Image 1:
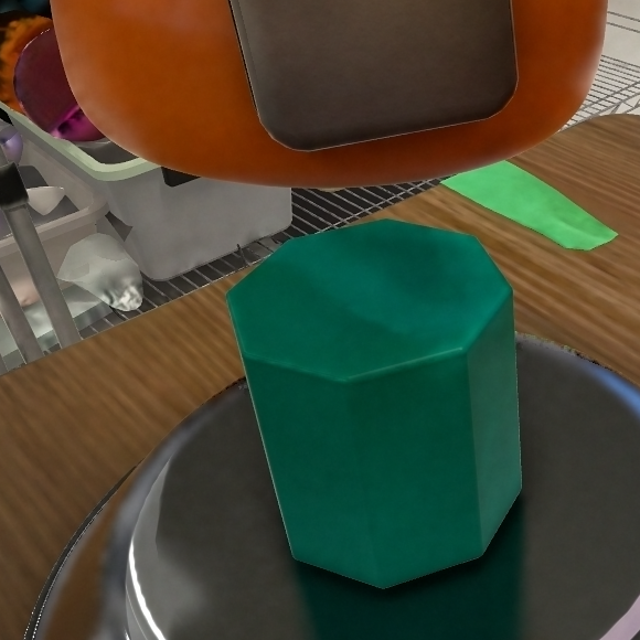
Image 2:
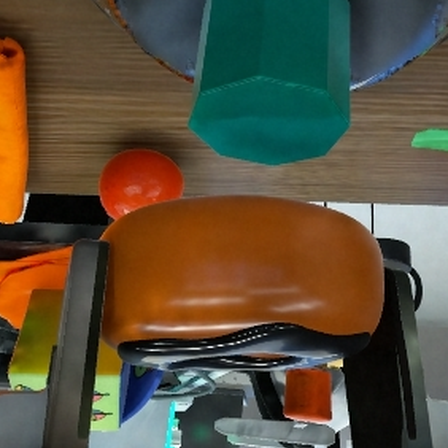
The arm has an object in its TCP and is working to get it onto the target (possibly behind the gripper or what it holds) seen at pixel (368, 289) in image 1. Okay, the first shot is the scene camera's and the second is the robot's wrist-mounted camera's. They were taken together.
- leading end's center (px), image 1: (353, 108)
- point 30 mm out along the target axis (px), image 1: (337, 83)
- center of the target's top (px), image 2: (266, 127)
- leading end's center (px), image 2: (238, 233)
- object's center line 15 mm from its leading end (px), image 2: (237, 300)
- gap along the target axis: 28.4 mm
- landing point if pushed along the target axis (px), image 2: (248, 125)
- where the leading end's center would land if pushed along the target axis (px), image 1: (381, 304)
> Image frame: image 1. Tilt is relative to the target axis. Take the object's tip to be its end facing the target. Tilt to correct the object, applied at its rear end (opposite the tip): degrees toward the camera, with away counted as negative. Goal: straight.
5°
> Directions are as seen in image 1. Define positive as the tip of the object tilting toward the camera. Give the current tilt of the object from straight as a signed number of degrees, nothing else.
5
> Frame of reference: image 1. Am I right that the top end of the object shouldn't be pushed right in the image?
Yes
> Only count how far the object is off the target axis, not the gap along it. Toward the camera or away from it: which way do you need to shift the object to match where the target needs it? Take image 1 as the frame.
Away
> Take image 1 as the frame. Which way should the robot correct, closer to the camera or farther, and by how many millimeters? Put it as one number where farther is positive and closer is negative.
+4.3 mm
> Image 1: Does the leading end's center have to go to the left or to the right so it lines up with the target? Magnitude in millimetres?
1.4 mm left
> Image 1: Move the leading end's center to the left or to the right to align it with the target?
left
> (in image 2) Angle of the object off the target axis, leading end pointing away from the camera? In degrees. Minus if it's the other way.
-4
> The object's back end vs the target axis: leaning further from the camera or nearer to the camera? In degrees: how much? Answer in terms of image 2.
4° further
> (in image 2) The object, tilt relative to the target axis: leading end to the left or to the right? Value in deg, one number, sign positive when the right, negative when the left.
-4
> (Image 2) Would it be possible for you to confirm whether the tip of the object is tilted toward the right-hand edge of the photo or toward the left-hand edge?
It is tilted toward the left-hand edge.
